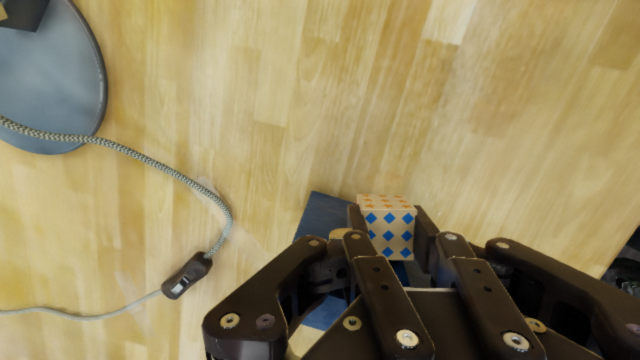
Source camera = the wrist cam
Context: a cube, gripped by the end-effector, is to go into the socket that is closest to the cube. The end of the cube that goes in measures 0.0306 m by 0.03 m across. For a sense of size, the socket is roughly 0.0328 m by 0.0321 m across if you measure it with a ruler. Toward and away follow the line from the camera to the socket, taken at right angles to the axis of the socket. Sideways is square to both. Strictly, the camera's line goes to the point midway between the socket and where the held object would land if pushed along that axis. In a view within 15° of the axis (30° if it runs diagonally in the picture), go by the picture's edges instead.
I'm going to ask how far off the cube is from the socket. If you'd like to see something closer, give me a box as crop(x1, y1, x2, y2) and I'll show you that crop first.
crop(310, 170, 450, 310)
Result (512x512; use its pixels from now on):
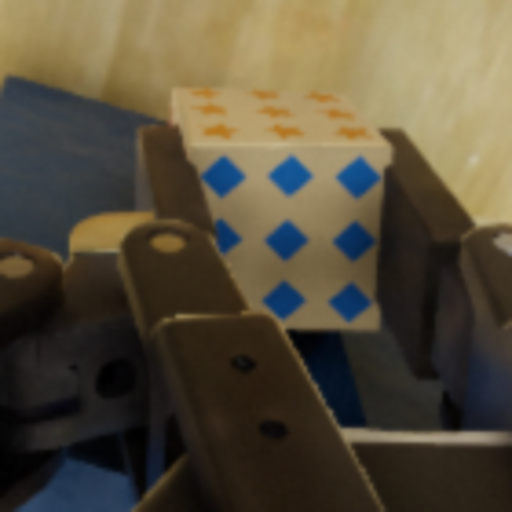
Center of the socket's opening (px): x=253, y=337
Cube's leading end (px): x=262, y=290
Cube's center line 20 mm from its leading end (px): x=271, y=175
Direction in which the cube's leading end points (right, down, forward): [-0.03, 0.98, 0.22]
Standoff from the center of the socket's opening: 5 mm
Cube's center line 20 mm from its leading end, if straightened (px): x=305, y=188
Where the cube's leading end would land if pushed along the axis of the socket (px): x=251, y=315
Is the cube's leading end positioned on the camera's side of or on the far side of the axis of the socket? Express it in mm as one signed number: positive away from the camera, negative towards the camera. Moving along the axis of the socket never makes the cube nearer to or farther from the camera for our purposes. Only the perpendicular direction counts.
6
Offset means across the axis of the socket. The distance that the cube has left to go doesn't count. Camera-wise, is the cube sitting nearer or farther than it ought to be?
farther
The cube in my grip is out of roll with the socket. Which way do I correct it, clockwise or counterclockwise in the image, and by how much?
Clockwise, by 4°.
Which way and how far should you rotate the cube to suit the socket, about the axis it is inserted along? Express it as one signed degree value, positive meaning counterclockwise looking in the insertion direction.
-4°
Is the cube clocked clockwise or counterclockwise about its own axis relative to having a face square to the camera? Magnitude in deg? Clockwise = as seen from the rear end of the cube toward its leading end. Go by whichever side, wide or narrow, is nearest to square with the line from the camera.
12° counterclockwise
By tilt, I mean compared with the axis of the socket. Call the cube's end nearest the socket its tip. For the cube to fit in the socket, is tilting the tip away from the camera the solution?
Yes
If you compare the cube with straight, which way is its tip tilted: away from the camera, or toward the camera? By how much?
Toward the camera, 3 degrees
